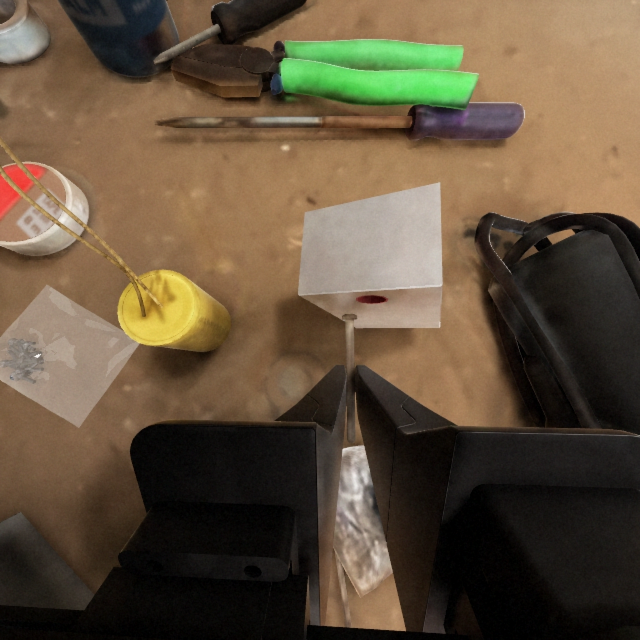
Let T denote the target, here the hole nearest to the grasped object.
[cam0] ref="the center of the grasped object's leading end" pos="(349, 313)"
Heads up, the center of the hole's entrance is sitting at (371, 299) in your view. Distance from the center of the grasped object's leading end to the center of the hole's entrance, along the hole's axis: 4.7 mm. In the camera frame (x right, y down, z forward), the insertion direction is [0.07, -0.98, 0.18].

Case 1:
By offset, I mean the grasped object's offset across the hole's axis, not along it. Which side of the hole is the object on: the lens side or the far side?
the far side
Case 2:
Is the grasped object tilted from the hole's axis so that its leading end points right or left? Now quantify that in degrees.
left, 2.9 degrees
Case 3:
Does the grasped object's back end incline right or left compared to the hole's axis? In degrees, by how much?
right, 2.9 degrees
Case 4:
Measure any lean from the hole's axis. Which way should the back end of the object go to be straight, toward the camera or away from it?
Toward the camera, by 10.7°.
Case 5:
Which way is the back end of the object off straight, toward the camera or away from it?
Away from the camera, by 10.7°.
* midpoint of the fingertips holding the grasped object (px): (348, 376)
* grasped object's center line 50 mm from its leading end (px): (351, 429)
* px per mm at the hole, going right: 2.5
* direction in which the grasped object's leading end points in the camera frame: [-0.01, -1.00, 0.00]
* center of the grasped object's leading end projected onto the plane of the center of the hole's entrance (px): (350, 303)
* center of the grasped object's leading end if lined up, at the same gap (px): (371, 311)
